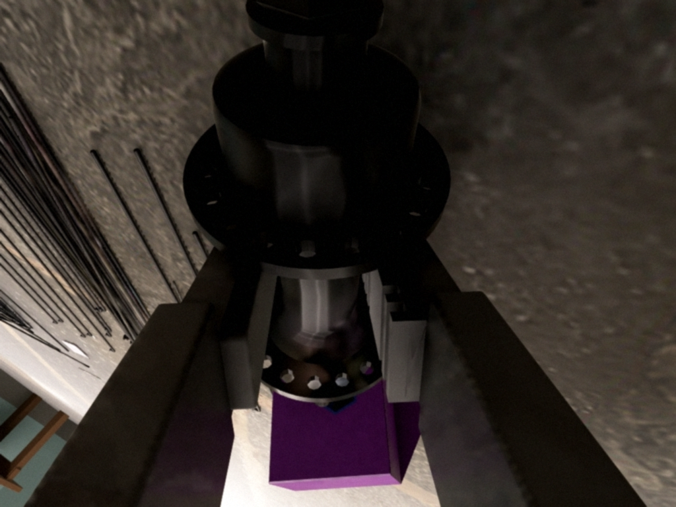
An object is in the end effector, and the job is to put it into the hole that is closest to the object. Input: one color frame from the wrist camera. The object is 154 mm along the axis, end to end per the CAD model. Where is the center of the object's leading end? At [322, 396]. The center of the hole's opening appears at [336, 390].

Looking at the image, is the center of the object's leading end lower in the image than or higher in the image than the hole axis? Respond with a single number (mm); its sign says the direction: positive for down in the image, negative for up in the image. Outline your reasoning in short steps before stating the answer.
Leading end at [322, 396], hole at [336, 390]
Gap along the axis ≈ 9.2 mm
Pushed straight in, it lands at [329, 403]
Its miss has a component of 12.7 px down in the image
Scale that way ≈ 2.82 px/mm
Offset = 12.7 / 2.82 = 4.5 mm
Final answer: 4.5
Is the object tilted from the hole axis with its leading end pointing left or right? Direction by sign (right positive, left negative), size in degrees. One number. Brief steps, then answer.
Leading end at [322, 396]
50 mm back along its center line: [321, 323]
If it were straight, that would be at [270, 344]
The difference has a component of 47.3 px right
At about 3.82 px/mm, that's 47.3 / 3.82 = 12.4 mm
Its back end leans asin(12.4 / 50) = 14° that way, so its leading end points left
Final answer: -14
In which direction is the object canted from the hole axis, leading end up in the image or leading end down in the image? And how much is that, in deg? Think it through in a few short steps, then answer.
Leading end at [322, 396]
50 mm back along its center line: [321, 323]
If it were straight, that would be at [270, 344]
The difference has a component of 20.1 px up in the image
At about 3.76 px/mm, that's 20.1 / 3.76 = 5.3 mm
Its back end leans asin(5.3 / 50) = 6° that way, so its leading end points down in the image
Final answer: down, 6°
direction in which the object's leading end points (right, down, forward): [-0.02, 0.63, 0.78]
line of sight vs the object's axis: 21°
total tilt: 16°
